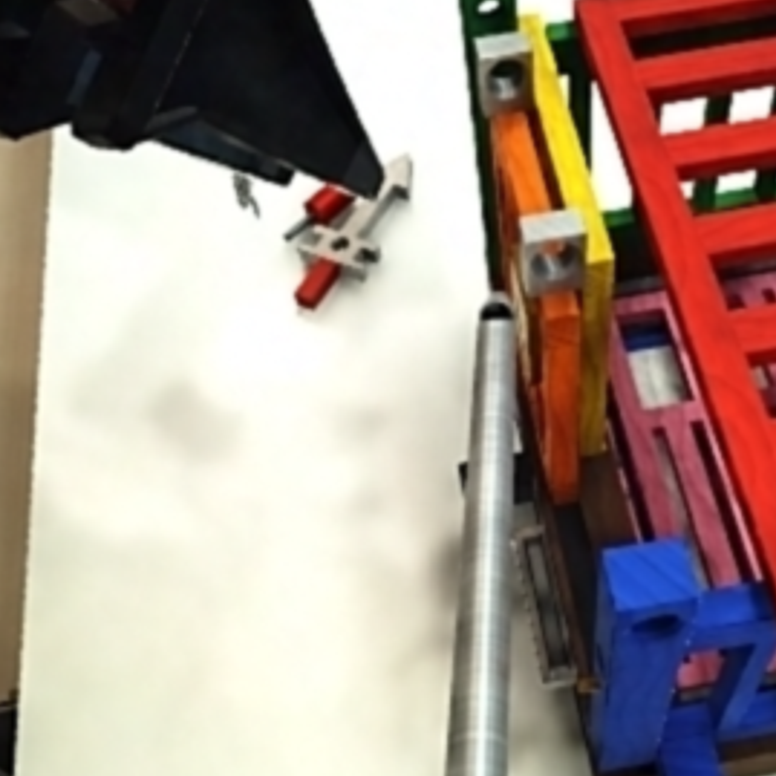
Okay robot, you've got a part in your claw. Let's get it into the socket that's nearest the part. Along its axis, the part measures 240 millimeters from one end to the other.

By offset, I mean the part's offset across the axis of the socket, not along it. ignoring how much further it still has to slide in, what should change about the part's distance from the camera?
make it farther

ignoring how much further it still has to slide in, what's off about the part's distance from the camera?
it's too close

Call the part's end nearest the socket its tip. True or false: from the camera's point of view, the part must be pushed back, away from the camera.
True

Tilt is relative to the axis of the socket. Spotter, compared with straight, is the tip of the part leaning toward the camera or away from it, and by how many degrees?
Away from the camera, 16°

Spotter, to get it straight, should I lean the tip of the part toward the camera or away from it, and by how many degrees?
Toward the camera, 16°

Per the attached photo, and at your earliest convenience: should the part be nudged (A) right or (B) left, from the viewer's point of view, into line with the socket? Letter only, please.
A

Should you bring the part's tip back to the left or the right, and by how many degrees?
The left, 7°

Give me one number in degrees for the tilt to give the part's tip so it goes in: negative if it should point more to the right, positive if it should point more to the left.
+7°
